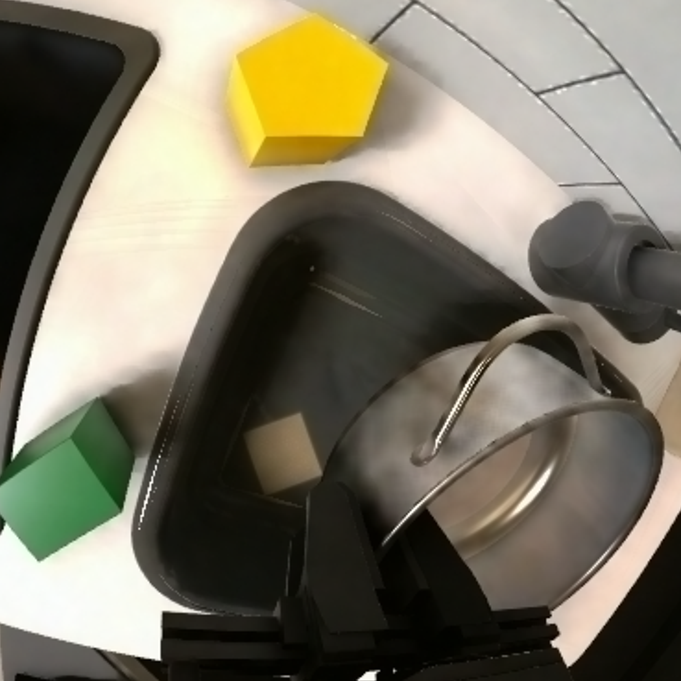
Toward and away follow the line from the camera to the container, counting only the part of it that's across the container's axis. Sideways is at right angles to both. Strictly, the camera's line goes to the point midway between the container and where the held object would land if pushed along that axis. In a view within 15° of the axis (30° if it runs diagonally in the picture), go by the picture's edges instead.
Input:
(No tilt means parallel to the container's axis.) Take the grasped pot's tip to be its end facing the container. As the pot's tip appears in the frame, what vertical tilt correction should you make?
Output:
Tip tilted down
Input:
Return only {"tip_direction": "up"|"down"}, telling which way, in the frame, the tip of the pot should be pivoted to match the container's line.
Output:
{"tip_direction": "down"}
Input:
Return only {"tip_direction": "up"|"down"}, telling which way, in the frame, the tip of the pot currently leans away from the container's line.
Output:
{"tip_direction": "up"}
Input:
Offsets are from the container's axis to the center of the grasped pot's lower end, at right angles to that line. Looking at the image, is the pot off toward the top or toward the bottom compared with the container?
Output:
It's off toward the top of the image.
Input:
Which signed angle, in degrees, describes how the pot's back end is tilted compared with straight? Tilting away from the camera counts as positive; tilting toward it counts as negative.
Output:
+11°
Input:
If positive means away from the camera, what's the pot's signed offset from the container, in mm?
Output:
-19 mm
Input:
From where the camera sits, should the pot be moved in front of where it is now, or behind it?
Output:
behind
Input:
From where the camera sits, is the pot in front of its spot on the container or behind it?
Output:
in front
